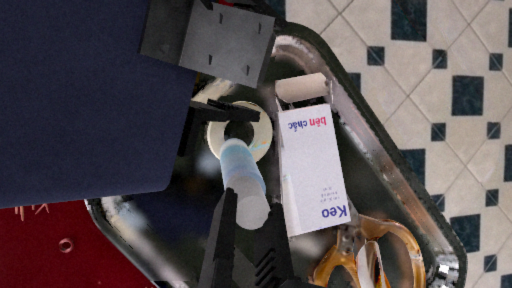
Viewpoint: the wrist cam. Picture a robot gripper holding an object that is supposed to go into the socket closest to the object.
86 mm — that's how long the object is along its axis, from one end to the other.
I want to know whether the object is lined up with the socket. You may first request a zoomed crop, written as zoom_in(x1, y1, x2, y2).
zoom_in(170, 90, 290, 210)
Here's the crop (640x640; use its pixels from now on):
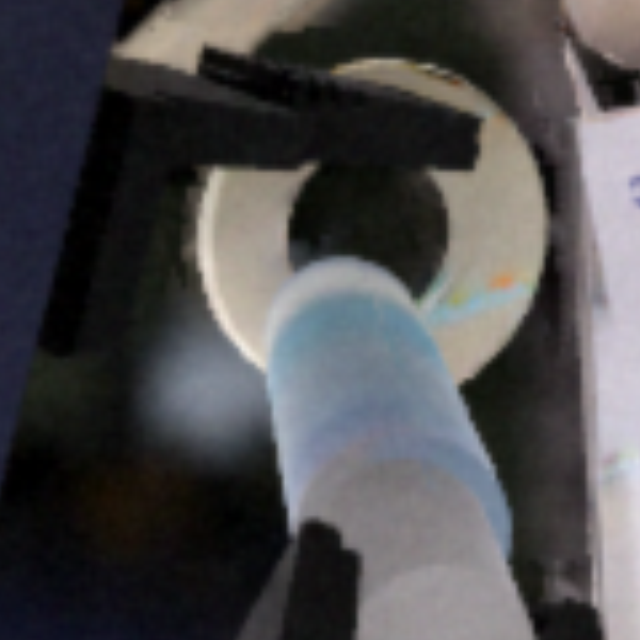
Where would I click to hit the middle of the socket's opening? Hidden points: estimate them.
(383, 235)
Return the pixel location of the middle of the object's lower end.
(342, 334)
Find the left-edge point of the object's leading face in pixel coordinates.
(262, 333)
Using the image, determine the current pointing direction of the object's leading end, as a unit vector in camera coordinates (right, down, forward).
[-0.16, -0.28, 0.94]
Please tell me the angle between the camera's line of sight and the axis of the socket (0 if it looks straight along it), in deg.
12
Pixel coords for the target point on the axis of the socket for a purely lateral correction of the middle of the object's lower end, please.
(393, 236)
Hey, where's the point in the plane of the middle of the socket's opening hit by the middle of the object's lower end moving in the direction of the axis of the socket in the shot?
(333, 330)
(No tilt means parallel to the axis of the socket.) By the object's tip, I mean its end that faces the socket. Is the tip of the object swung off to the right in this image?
Yes.
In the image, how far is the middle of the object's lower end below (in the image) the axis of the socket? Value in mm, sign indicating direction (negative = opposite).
13
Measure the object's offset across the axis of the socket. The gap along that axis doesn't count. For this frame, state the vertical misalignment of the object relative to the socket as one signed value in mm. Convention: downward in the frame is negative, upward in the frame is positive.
-13 mm
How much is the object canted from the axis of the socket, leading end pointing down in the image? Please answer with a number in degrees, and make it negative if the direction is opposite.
-13
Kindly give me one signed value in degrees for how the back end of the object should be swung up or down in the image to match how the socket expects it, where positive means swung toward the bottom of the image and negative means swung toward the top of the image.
-13°
